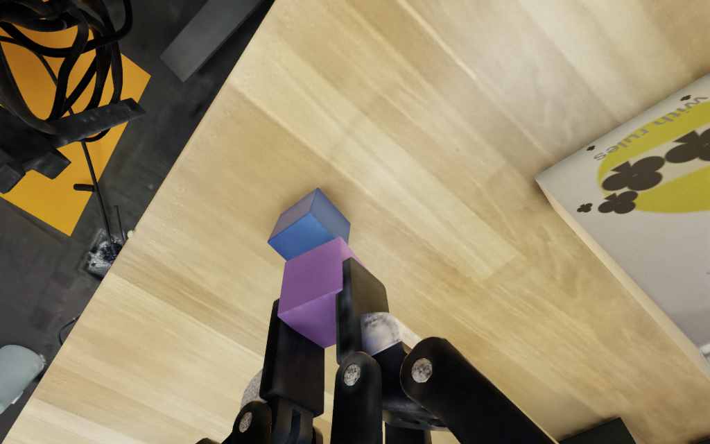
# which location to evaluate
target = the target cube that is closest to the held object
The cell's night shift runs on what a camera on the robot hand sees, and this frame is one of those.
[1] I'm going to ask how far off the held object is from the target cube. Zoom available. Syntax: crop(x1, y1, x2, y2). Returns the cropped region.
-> crop(190, 170, 410, 390)
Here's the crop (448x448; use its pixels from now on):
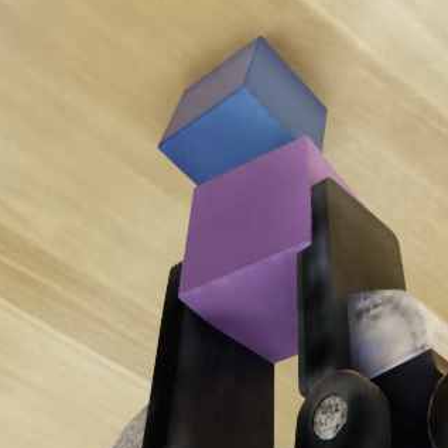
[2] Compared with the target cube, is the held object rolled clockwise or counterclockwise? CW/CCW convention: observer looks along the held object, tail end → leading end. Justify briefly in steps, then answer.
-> Across its leading end, its midline runs from [231, 225] to [341, 175]
Matched to the target cube, that would run from [236, 230] to [336, 170]
So it's rolled about 8° clockwise
Final answer: Clockwise
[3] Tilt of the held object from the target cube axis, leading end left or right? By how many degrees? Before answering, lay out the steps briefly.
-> Leading end at [284, 201]
20 mm back along its center line: [284, 284]
If it were straight, that would be at [272, 272]
The difference has a component of 15.0 px right
At about 5.77 px/mm, that's 15.0 / 5.77 = 2.6 mm
Its tail end leans asin(2.6 / 20) = 7° that way, so its leading end points left
Final answer: Left, 7 deg
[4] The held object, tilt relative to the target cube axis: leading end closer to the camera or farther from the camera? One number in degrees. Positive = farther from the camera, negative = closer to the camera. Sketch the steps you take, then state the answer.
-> If it were straight, the held object would be seen about 38° from end-on
It's seen about 46° from end-on
Its tail end leans 46 - 38 = 8° farther from the camera, so its leading end points closer to the camera
Final answer: -8
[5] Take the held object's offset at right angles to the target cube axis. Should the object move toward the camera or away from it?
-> away
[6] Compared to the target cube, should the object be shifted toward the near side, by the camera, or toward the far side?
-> Toward the far side, 3.8 mm.
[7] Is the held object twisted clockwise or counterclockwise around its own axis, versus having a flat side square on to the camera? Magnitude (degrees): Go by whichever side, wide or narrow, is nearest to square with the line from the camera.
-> Counterclockwise, 33 deg
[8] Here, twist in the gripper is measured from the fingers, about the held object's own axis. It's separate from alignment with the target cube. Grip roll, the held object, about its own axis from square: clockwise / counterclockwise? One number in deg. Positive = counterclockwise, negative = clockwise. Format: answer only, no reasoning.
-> -8
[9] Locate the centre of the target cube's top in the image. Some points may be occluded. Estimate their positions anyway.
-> [238, 158]
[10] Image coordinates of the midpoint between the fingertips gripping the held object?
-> [285, 249]
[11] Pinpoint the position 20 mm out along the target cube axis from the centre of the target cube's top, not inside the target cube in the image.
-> [221, 217]
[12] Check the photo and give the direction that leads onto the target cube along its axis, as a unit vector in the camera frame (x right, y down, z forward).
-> [0.05, -0.50, 0.86]
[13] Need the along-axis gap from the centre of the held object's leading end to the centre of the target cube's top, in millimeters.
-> 15.6 mm
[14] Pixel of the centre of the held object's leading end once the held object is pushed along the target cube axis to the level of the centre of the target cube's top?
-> [292, 156]
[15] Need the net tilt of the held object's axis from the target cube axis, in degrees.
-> 10 deg
